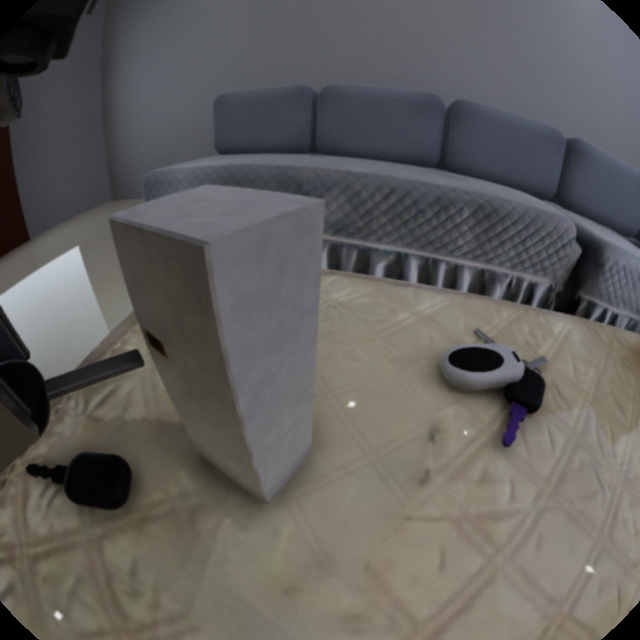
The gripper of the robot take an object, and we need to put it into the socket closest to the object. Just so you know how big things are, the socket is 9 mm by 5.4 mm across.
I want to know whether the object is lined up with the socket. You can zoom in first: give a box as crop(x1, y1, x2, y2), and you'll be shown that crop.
crop(20, 300, 190, 470)
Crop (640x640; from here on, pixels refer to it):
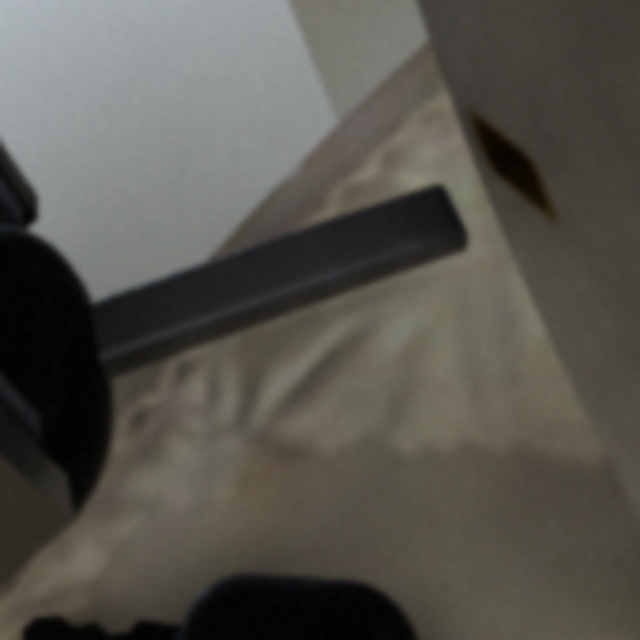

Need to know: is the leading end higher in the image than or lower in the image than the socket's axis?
Lower

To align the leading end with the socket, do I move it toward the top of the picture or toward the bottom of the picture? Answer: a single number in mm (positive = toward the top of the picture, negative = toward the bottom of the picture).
0.9

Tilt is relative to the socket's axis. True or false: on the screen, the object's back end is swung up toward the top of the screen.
True

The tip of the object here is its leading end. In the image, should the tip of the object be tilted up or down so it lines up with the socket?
up

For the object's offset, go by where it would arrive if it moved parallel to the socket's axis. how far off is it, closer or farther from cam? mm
farther, 5.6 mm

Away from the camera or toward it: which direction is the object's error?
Away from the camera.

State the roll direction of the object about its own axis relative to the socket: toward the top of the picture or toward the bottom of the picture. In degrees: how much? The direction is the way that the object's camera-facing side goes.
Down, 13 degrees
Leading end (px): [457, 214]
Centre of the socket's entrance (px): [510, 164]
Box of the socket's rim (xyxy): [474, 117, 548, 211]
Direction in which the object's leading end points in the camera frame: [0.66, -0.26, 0.71]
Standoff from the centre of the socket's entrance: 4.3 mm
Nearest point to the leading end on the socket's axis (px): [464, 195]
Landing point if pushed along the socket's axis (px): [500, 184]
